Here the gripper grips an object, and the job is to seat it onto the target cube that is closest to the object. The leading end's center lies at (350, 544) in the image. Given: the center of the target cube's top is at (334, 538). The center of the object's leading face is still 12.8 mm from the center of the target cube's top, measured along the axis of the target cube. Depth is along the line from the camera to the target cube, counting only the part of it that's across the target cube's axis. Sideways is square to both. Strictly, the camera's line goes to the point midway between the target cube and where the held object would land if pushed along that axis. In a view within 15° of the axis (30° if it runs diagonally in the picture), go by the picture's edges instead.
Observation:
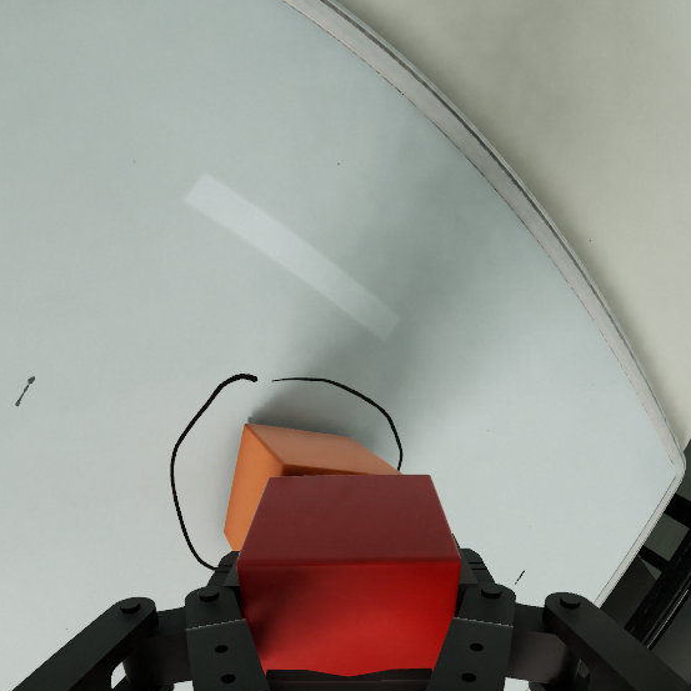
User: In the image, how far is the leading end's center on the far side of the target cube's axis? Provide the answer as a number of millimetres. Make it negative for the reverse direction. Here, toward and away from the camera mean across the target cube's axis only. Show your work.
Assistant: Leading end at (350, 544), target cube at (334, 538)
Gap along the axis ≈ 12.8 mm
Pushed straight on, it lands at (334, 527)
Its miss has a component of 8.3 px towards the camera
Scale that way ≈ 2.28 px/mm
Offset = 8.3 / 2.28 = 3.6 mm
Answer: -3.6
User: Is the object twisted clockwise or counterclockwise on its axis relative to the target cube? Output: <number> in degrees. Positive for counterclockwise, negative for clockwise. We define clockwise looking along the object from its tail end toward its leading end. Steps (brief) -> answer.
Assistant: Across its leading end, its midline runs from (274, 545) to (426, 543)
Matched to the target cube, that would run from (276, 525) to (422, 563)
So it's rolled about 17° counterclockwise
Answer: 17
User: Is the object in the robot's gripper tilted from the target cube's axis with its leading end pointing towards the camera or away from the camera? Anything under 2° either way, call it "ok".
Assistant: Away
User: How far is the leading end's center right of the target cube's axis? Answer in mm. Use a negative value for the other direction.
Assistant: 2.7
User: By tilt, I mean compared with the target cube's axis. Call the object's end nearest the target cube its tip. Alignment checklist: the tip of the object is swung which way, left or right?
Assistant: right
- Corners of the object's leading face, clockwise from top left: (267, 475), (431, 472), (422, 604), (281, 606)
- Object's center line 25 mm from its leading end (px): (350, 588)
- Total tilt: 26°
